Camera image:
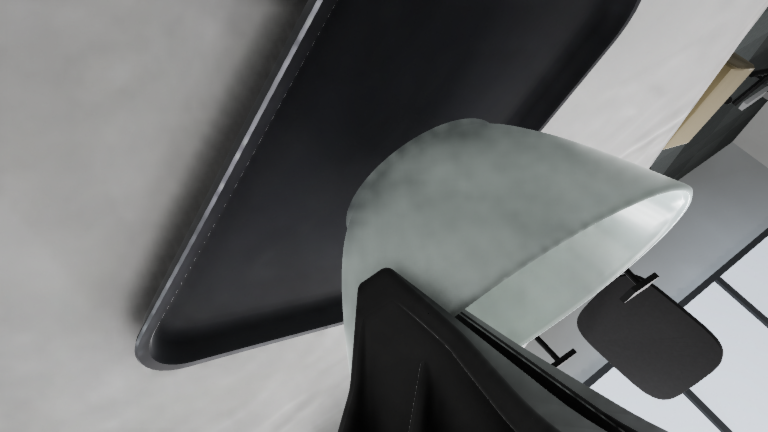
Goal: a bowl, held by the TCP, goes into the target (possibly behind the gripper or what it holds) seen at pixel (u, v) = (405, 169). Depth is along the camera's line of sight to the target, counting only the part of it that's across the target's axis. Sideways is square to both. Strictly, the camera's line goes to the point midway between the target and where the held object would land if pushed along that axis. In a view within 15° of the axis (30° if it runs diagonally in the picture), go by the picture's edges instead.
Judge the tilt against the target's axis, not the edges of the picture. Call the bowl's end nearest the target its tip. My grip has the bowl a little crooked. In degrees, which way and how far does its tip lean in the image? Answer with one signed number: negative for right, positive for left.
-5.9°

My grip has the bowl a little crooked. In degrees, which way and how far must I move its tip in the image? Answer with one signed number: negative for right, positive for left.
5.9°

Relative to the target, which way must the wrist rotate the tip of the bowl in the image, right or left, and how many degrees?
Left, 5.9 degrees

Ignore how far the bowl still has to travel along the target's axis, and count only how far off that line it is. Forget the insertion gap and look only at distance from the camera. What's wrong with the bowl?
Too close to the camera.

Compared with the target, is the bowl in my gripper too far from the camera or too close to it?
It's too close to the camera.

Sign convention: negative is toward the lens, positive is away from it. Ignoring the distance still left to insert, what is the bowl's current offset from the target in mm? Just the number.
-7
